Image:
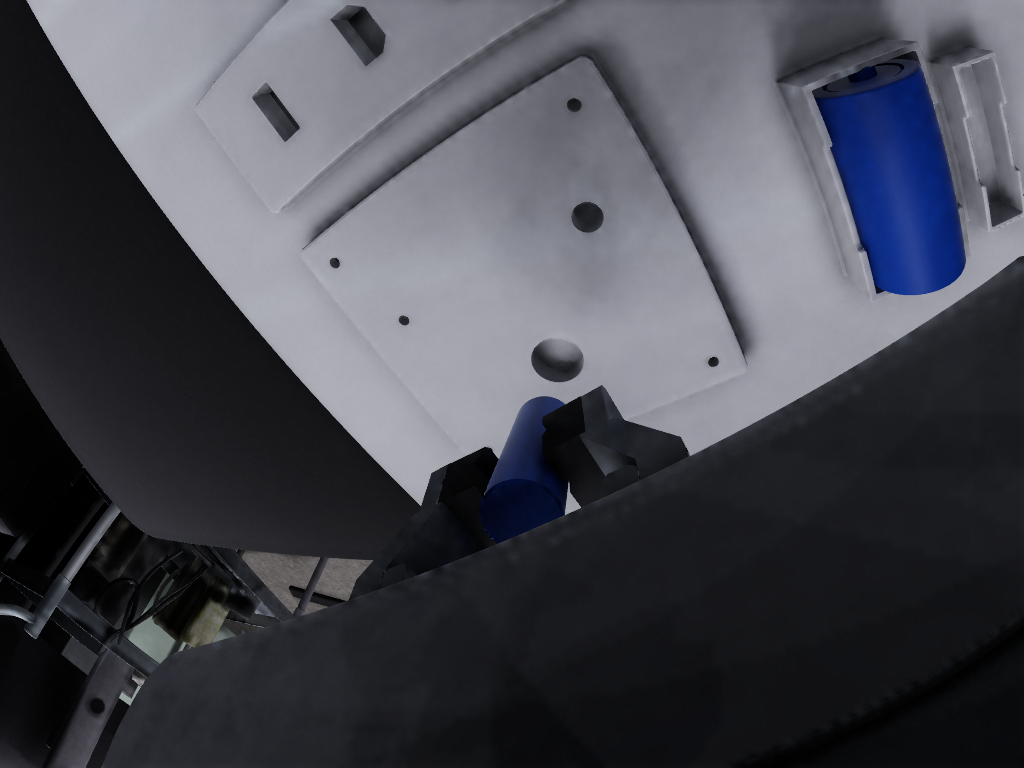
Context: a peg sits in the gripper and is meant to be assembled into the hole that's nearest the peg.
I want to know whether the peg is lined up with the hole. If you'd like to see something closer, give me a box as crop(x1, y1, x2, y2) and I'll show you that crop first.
crop(370, 300, 730, 660)
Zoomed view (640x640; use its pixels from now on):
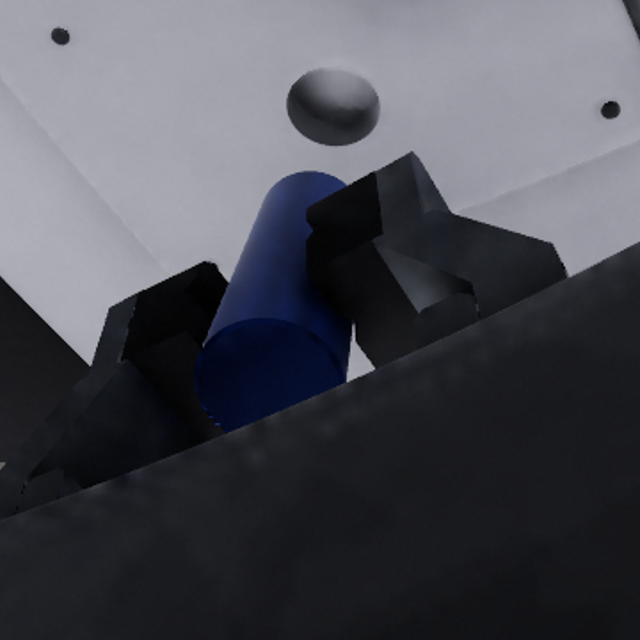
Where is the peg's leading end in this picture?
[311, 219]
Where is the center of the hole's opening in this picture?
[333, 108]
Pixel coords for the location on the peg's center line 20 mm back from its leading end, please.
[298, 273]
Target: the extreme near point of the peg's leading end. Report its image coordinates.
[320, 170]
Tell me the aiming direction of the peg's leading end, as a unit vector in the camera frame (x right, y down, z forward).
[0.15, -0.29, 0.95]
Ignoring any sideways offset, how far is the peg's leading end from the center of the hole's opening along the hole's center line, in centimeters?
3.38 cm
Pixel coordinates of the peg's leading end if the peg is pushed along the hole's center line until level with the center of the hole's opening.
[331, 100]
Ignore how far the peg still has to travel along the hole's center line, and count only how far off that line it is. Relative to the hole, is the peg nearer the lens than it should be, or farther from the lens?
Nearer
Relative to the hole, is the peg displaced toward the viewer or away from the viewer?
Toward the viewer
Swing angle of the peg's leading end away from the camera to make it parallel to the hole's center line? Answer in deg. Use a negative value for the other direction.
-19
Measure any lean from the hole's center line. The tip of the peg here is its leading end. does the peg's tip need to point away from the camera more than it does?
no
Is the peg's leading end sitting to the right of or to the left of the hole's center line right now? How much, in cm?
0.05 cm left
